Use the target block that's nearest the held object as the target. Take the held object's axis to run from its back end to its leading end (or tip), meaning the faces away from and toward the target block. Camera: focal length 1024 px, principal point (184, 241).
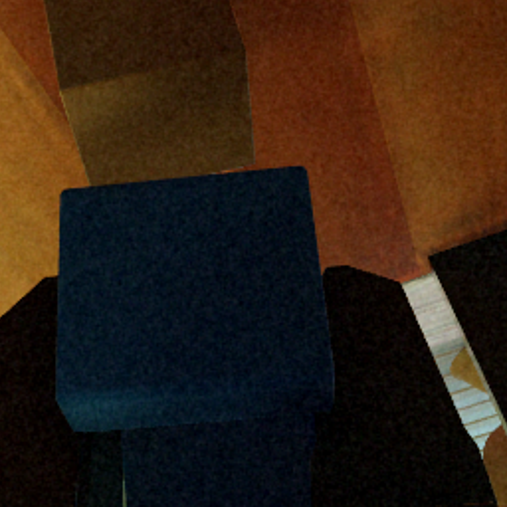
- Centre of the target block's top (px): (165, 131)
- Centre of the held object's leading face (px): (204, 293)
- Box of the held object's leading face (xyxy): [58, 160, 308, 385]
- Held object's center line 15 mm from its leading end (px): (210, 389)
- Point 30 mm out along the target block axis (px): (204, 287)
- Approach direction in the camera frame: [-0.20, -0.82, 0.54]
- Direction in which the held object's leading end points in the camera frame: [-0.05, -0.85, 0.53]
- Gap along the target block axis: 31.3 mm
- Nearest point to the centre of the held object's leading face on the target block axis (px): (205, 295)
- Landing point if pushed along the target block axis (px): (163, 128)
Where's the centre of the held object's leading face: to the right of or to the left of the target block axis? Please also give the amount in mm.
0.2 mm left
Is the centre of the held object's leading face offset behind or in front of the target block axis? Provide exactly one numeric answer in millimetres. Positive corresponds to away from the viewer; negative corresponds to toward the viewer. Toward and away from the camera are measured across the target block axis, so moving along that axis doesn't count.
-0.8
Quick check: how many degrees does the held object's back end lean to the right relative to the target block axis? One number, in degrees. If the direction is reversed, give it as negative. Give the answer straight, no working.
-9
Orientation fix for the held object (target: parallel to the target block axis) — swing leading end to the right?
No
